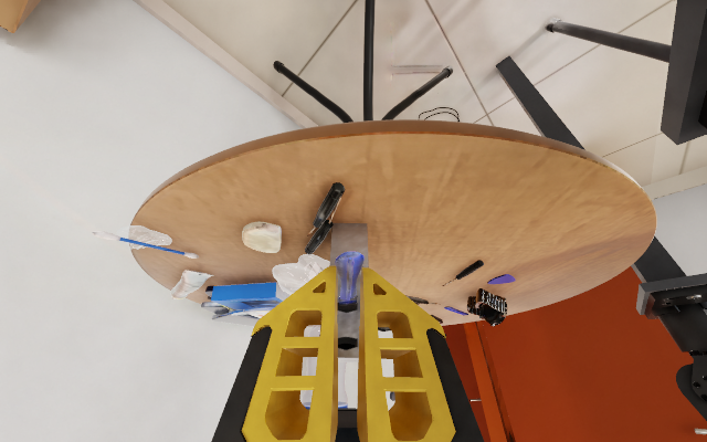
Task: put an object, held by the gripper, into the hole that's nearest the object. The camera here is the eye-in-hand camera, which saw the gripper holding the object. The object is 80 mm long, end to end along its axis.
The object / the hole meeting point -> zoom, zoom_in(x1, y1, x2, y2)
zoom_in(280, 240, 400, 360)
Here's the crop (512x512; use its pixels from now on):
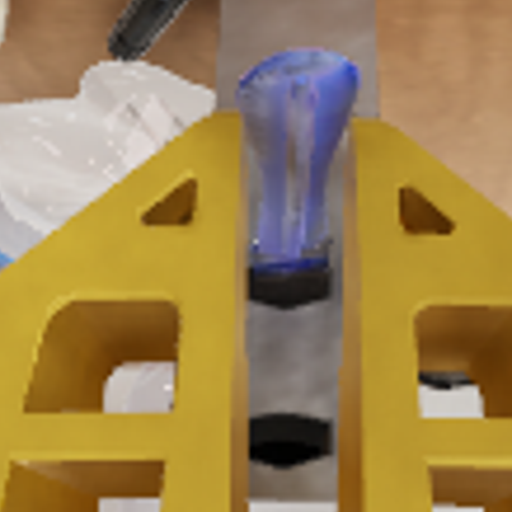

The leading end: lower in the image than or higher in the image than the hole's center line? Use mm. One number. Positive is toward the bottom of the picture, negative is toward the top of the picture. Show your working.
Leading end at (291, 264), hole at (285, 285)
Gap along the axis ≈ 0.8 mm
Pushed straight in, it lands at (290, 265)
Its miss has a component of 20.1 px toward the top of the picture
Scale that way ≈ 6.84 px/mm
Offset = 20.1 / 6.84 = 2.9 mm
Answer: -2.9

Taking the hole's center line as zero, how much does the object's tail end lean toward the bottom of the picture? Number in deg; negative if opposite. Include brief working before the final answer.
Leading end at (291, 264)
50 mm back along its center line: (296, 172)
If it were straight, that would be at (296, 146)
The difference has a component of 26.2 px toward the bottom of the picture
At about 8.94 px/mm, that's 26.2 / 8.94 = 2.9 mm
Its tail end leans asin(2.9 / 50) = 3° that way, so its leading end points toward the top of the picture
Answer: +3

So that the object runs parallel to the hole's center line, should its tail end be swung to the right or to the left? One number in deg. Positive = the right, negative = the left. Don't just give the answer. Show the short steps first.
Leading end at (291, 264)
50 mm back along its center line: (296, 172)
If it were straight, that would be at (296, 146)
The difference has a component of 0.7 px to the right
At about 9.23 px/mm, that's 0.7 / 9.23 = 0.1 mm
Its tail end leans asin(0.1 / 50) = 0° that way
Answer: 0

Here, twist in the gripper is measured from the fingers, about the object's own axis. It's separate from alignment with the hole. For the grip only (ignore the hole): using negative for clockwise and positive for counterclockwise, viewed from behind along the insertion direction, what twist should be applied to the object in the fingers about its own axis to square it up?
-7°
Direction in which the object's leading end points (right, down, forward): [-0.03, 0.50, 0.87]
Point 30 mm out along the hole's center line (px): (286, 228)
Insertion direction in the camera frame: [-0.03, 0.55, 0.84]
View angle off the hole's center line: 13 degrees
